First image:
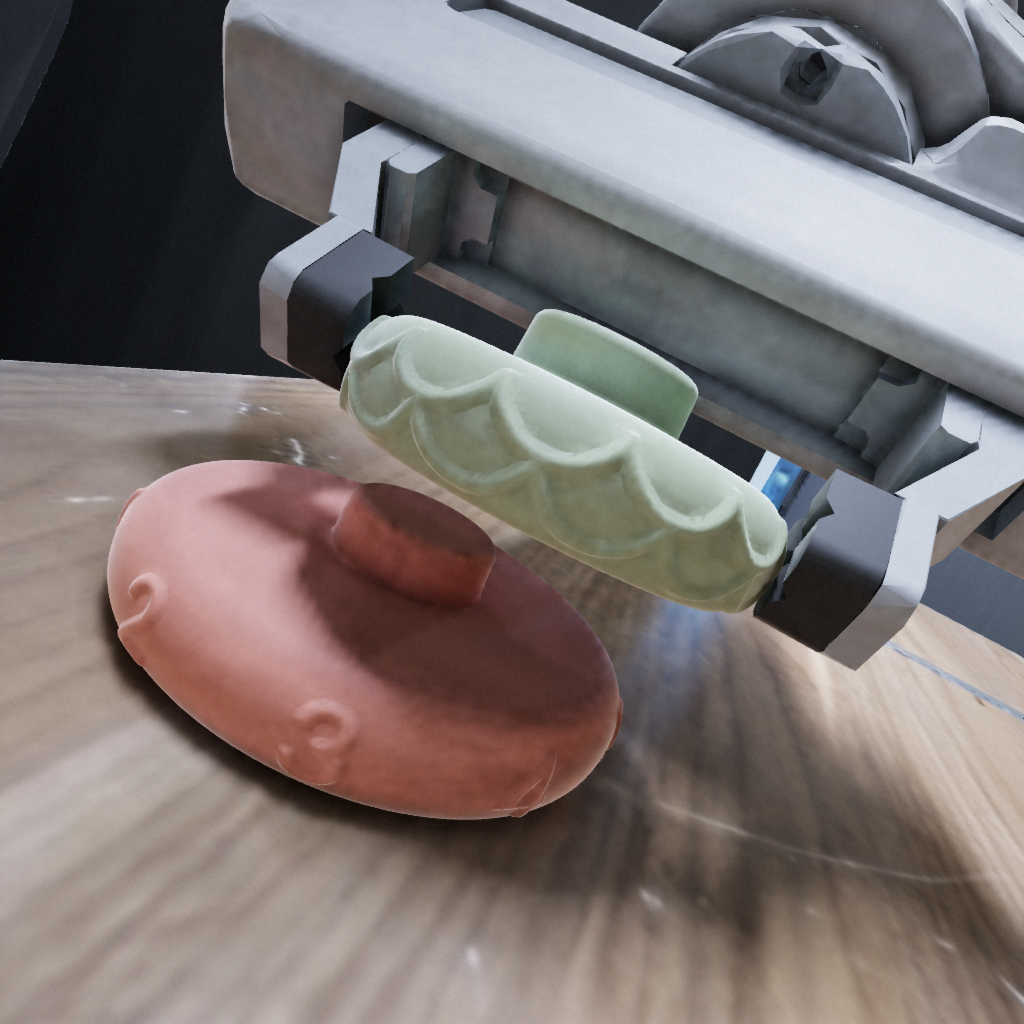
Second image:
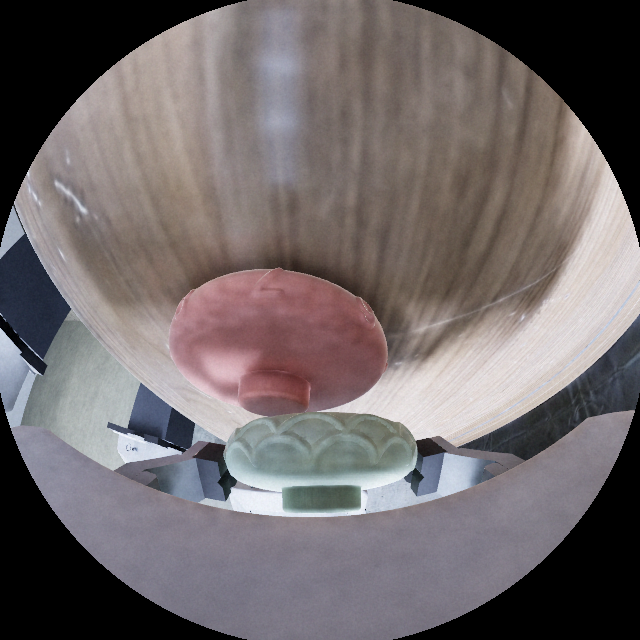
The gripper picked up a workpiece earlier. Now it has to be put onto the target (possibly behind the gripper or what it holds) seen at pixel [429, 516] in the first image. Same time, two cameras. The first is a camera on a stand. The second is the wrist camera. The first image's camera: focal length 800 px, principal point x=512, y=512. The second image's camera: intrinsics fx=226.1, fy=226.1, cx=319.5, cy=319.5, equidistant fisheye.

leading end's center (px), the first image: x=534, y=514
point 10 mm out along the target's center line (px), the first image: x=454, y=463
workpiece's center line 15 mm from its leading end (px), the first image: x=581, y=422
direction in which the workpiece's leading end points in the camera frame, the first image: [-0.46, 0.88, 0.10]
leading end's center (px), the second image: x=320, y=443
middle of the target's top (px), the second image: x=272, y=408
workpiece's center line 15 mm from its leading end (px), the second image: x=321, y=481
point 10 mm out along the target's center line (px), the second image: x=271, y=435
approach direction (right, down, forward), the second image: [-0.03, -0.76, 0.65]
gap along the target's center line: 11 mm
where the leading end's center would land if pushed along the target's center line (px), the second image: x=319, y=415
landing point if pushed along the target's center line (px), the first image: x=501, y=578

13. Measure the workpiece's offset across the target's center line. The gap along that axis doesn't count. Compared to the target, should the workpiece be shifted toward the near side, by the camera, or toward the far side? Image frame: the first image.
Toward the far side, 12 mm.

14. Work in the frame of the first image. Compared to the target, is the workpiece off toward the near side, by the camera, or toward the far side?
Toward the near side, 12 mm.

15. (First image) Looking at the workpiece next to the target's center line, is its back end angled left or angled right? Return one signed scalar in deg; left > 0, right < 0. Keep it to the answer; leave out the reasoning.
-1

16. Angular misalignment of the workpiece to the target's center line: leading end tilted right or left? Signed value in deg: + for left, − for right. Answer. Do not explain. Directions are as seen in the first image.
1

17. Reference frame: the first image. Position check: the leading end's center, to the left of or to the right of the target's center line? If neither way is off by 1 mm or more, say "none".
right

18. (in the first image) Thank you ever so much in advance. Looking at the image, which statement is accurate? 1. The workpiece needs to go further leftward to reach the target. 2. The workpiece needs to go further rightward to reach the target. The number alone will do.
1

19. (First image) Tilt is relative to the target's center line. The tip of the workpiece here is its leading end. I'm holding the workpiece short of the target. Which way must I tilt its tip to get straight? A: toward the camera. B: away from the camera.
B
